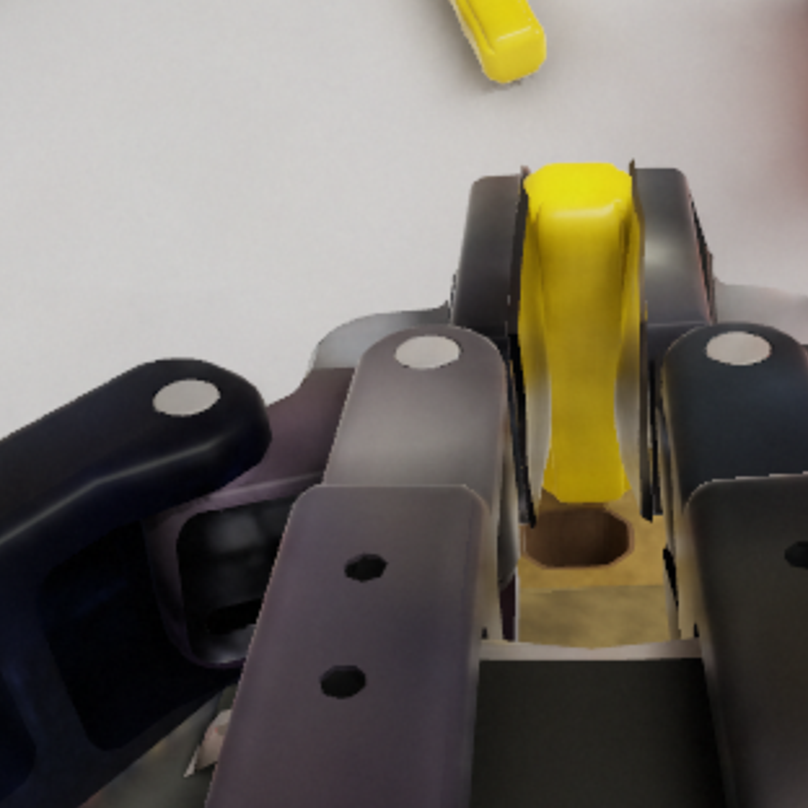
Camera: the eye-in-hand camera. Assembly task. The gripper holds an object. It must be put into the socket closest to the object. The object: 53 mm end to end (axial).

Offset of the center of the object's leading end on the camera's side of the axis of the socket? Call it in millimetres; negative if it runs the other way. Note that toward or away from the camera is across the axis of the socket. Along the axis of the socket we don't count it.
-9

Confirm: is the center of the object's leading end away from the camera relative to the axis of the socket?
yes

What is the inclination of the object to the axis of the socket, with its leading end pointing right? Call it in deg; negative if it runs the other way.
1

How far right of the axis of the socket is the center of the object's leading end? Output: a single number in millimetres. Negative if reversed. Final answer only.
2

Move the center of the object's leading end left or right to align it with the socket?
left

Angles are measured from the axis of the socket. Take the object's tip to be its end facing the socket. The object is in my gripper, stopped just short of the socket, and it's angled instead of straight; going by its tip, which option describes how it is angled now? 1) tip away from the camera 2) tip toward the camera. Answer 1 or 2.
1
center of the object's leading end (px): [589, 478]
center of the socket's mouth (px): [576, 538]
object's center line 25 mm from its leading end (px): [583, 358]
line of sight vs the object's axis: 36 deg
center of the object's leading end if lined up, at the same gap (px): [575, 519]
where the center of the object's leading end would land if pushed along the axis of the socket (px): [589, 496]
